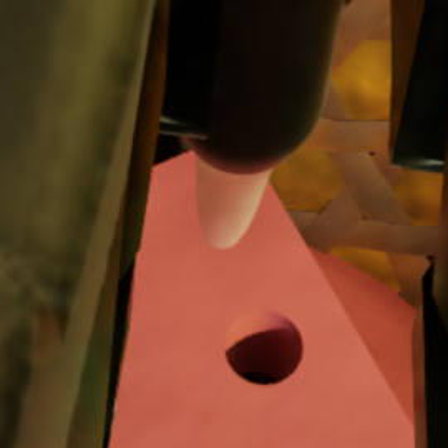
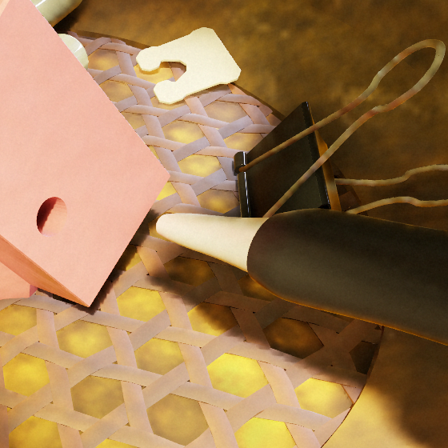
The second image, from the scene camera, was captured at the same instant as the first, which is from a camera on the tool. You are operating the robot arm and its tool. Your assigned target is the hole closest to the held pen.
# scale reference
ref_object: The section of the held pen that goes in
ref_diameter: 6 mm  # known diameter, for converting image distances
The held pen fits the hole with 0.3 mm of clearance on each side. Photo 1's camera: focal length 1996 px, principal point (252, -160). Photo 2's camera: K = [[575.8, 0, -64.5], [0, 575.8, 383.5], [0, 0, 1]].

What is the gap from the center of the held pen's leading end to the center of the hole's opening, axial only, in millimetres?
19.7 mm
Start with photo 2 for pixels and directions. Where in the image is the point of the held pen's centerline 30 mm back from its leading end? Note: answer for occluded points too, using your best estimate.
(381, 273)
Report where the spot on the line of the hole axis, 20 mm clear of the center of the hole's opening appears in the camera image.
(141, 237)
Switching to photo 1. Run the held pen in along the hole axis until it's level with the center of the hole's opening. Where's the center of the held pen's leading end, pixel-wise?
(210, 339)
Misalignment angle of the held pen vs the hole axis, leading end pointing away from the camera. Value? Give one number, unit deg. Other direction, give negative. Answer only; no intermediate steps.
0
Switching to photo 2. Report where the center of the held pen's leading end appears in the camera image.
(162, 224)
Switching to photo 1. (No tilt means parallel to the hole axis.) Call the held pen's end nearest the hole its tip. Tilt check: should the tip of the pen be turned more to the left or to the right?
right
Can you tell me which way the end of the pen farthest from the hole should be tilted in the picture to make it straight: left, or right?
Left
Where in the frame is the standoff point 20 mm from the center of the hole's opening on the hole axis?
(280, 239)
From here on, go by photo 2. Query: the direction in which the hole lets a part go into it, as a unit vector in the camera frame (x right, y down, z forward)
[-0.48, -0.38, 0.79]
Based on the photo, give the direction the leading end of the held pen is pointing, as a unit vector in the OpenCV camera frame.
[-0.46, -0.39, 0.80]
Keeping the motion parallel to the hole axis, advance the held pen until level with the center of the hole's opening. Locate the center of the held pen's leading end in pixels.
(72, 206)
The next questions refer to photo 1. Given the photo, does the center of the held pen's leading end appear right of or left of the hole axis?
left
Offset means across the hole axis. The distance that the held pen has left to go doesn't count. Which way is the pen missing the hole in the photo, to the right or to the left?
It's missing it to the left.
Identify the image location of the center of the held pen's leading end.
(221, 233)
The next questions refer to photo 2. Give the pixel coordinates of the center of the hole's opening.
(52, 217)
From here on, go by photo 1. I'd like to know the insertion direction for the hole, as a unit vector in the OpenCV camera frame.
[-0.06, 0.61, 0.79]
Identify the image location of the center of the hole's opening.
(263, 346)
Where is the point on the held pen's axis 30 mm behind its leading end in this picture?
(258, 24)
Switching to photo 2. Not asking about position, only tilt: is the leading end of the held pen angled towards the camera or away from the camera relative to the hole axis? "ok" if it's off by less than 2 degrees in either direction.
ok
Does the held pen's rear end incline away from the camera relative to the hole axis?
no
